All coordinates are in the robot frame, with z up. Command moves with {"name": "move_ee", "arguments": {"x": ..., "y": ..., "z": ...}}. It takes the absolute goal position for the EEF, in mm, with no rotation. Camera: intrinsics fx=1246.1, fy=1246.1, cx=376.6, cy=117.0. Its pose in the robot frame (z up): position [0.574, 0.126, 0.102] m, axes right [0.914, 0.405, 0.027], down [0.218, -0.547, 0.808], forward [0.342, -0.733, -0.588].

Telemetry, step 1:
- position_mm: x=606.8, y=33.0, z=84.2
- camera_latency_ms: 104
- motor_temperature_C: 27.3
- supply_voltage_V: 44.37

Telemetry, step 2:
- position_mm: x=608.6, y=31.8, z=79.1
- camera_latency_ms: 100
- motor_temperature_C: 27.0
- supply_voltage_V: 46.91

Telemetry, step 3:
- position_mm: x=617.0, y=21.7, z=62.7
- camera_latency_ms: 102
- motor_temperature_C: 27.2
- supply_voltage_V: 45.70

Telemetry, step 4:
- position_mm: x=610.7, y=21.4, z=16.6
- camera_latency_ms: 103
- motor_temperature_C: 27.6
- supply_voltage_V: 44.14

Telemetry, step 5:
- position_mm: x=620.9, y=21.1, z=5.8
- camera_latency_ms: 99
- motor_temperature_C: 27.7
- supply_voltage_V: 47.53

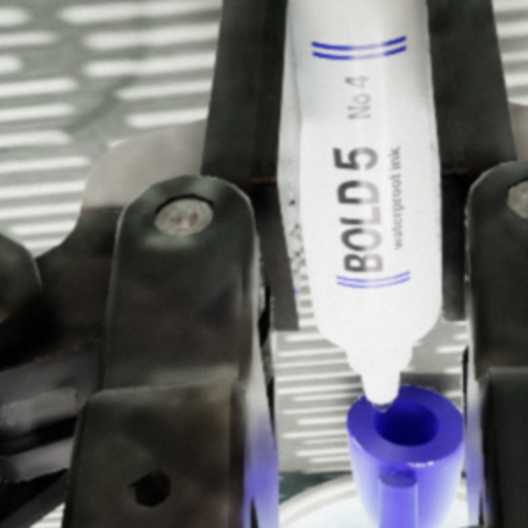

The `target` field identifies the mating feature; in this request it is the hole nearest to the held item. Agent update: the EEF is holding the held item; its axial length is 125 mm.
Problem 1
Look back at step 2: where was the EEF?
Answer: x=608.6, y=31.8, z=79.1
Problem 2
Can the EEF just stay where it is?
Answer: {"name": "move_ee", "arguments": {"x": 620.9, "y": 21.1, "z": 5.8}}
